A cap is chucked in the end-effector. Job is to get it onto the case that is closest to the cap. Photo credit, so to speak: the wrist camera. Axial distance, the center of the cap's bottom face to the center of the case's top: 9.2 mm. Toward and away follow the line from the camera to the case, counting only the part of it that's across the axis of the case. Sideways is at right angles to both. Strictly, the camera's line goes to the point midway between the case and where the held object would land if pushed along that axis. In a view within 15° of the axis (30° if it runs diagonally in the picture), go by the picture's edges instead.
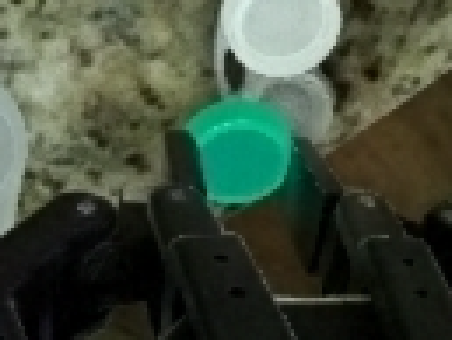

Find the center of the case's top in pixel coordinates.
(288, 119)
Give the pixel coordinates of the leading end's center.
(234, 144)
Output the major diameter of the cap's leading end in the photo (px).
112
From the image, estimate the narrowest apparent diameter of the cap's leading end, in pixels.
86
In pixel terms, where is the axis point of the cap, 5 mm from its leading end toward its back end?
(237, 156)
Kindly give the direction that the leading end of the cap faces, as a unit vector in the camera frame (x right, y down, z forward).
[0.04, -0.66, 0.75]
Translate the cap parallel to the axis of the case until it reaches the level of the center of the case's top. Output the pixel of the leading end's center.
(230, 124)
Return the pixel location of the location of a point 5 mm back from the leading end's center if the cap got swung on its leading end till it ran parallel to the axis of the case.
(237, 156)
